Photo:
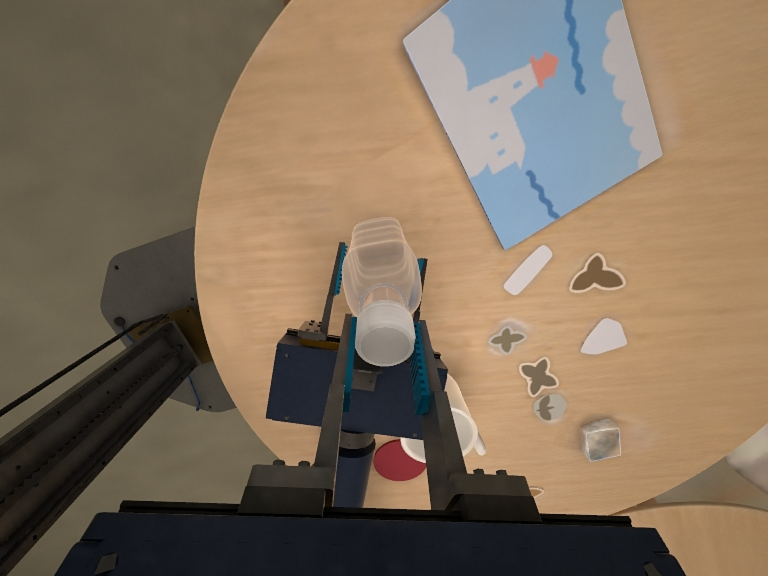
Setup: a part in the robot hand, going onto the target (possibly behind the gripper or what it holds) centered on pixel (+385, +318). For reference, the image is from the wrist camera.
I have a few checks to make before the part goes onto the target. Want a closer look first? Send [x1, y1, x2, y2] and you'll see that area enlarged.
[350, 260, 460, 370]
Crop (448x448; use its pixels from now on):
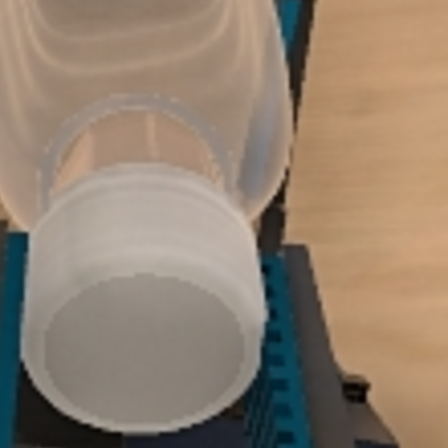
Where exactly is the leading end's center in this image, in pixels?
[140, 247]
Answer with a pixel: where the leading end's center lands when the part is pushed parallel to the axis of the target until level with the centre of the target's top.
[138, 217]
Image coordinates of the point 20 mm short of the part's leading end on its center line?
[143, 343]
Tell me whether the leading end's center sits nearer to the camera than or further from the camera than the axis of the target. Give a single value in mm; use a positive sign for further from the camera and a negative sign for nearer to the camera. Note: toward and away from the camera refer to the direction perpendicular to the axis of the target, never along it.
-3.4
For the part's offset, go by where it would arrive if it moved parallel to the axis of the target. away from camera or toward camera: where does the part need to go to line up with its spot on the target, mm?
away from camera, 3.4 mm
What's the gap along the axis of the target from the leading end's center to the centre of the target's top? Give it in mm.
10.0 mm
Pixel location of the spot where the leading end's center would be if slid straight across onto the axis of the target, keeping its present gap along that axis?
[144, 268]
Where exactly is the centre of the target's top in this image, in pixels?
[142, 237]
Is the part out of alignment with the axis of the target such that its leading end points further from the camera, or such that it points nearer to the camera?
nearer
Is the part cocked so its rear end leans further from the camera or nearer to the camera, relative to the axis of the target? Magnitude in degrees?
further, 11 degrees
